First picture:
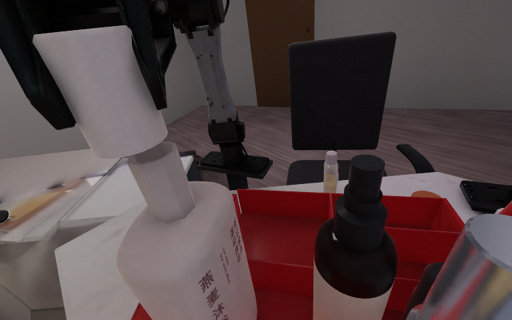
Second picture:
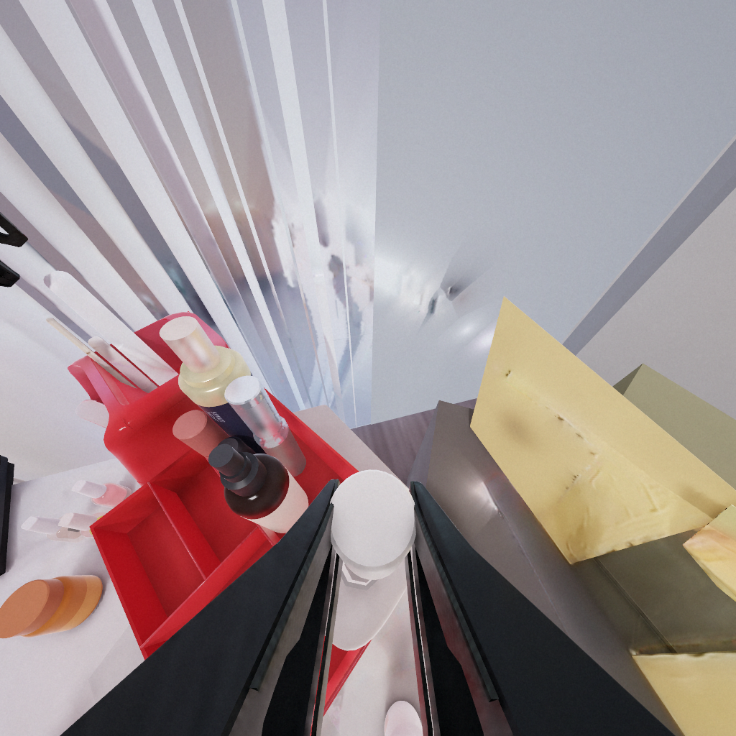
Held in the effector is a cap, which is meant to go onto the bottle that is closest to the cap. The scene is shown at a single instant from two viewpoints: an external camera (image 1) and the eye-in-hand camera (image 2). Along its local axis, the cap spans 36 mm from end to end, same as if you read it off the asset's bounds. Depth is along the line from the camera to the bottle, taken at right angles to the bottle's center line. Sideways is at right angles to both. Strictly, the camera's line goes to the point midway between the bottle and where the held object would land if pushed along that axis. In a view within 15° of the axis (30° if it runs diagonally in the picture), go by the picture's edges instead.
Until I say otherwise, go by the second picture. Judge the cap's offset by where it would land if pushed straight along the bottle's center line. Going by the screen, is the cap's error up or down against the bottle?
The error is up on the screen.
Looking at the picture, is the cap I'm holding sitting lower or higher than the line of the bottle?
higher
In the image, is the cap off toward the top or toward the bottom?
Top
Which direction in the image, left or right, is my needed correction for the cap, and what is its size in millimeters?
Left, 5 mm
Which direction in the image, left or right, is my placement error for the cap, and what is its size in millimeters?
Right, 5 mm
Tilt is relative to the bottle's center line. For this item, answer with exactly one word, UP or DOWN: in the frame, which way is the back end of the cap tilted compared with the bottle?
UP
